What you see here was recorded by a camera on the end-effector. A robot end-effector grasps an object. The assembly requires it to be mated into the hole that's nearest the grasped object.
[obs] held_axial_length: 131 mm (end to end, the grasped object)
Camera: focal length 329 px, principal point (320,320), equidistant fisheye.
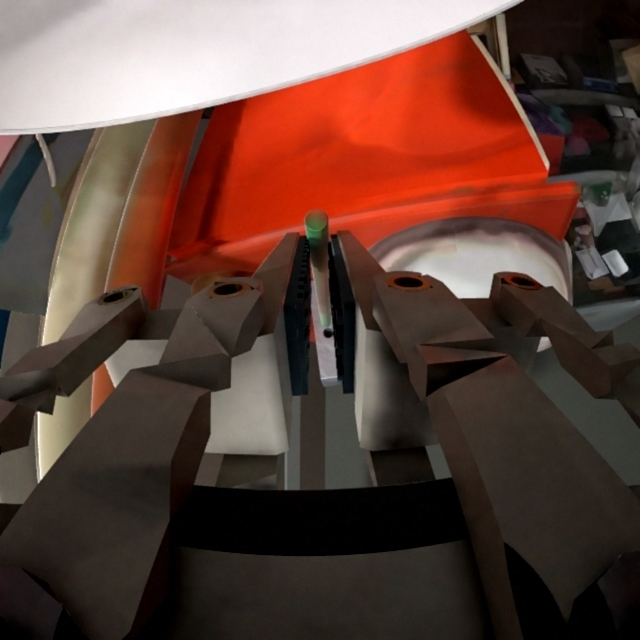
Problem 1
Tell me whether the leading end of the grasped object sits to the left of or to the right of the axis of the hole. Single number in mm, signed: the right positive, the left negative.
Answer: -0.9
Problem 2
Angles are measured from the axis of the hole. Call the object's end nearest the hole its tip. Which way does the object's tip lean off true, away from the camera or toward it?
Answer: Away
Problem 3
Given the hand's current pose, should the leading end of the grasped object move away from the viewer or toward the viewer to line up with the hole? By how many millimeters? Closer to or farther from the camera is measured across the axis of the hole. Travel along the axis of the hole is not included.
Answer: 0.5 mm toward
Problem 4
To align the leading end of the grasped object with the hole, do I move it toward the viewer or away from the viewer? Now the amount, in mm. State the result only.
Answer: 0.5 mm toward
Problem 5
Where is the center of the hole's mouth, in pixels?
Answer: (328,333)
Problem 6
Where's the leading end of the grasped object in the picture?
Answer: (325,322)
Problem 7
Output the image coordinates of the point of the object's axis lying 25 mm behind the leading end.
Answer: (325,313)
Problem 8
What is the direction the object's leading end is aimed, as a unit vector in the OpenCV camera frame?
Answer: [0.04, 0.22, 0.97]
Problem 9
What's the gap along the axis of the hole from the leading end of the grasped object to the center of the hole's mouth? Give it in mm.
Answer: Unclear when looking along the axis: about 14 to 39 mm. A side view would help.
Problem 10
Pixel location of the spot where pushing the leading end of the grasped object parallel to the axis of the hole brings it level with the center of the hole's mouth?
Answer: (326,332)
